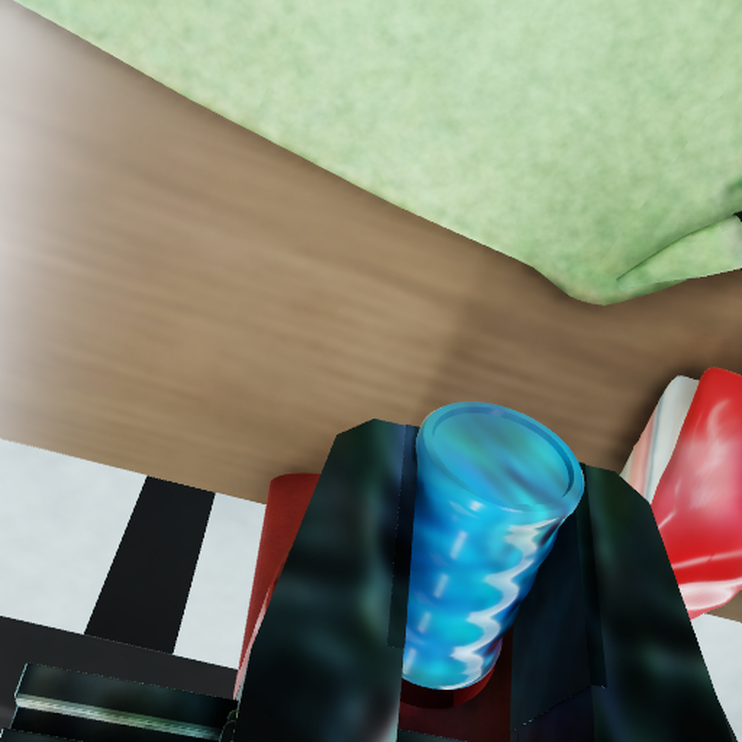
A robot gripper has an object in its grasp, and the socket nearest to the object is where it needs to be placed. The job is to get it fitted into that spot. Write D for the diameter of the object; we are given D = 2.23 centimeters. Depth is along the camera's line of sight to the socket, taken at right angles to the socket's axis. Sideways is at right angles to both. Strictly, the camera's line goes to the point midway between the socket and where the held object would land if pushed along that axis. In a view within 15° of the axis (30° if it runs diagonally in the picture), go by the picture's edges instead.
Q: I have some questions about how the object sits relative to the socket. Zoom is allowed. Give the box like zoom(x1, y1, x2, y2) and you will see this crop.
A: zoom(180, 282, 640, 742)
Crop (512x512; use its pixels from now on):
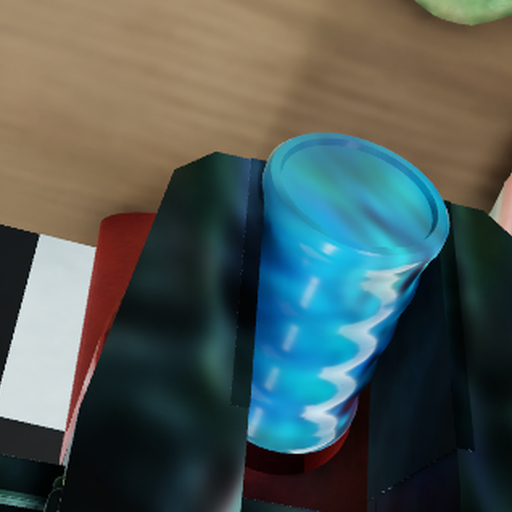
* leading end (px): (275, 383)
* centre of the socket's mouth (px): (270, 386)
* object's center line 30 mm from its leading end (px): (345, 221)
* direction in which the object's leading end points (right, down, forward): [-0.24, 0.81, 0.54]
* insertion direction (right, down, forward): [-0.26, 0.68, 0.68]
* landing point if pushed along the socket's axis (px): (265, 398)
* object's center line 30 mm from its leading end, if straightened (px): (356, 260)

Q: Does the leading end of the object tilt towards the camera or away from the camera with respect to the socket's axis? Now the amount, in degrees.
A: towards, 9°

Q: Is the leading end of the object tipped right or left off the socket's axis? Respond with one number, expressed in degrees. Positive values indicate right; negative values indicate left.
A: 7

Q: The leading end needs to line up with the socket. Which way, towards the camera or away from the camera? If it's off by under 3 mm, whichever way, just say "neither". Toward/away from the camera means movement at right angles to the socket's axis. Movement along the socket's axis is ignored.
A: neither
